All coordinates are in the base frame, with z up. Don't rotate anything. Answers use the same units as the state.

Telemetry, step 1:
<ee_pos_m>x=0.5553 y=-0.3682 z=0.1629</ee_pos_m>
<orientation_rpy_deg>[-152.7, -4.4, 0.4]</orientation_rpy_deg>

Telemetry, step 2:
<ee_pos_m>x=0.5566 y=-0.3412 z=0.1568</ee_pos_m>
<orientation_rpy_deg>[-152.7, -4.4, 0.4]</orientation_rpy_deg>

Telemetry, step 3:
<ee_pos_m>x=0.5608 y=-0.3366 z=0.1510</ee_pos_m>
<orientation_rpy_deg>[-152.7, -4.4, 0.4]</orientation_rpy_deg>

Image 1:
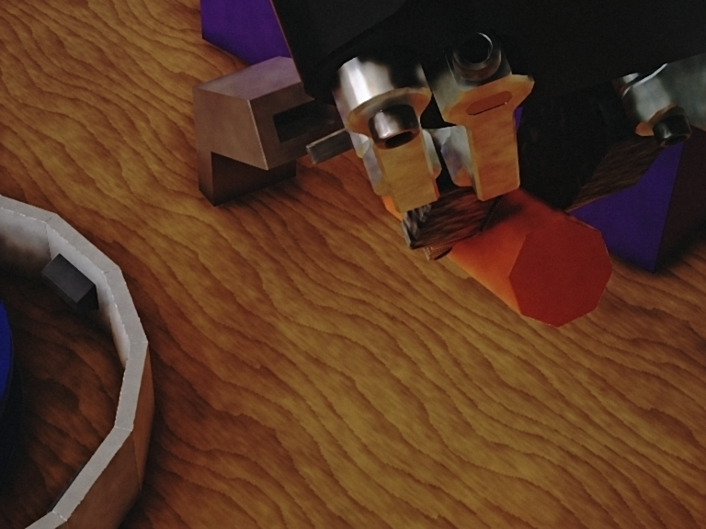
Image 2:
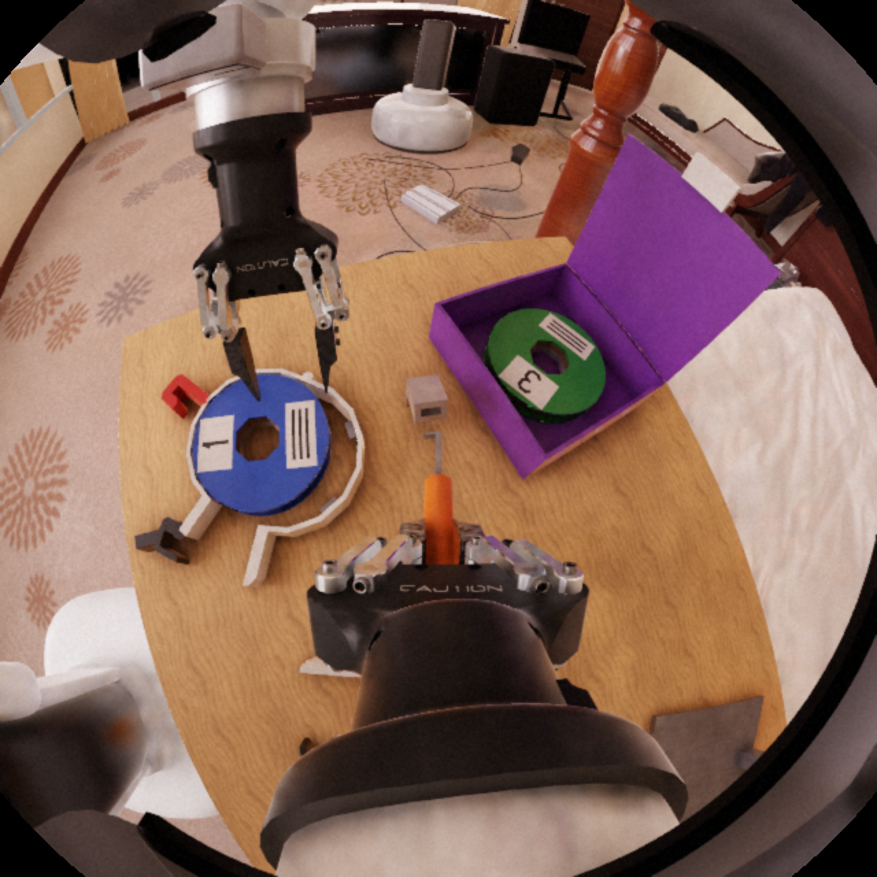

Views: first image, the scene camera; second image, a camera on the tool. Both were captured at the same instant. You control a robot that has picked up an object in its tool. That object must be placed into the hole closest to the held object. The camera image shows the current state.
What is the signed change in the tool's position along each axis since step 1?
x=0.0055 y=0.0316 z=-0.0119
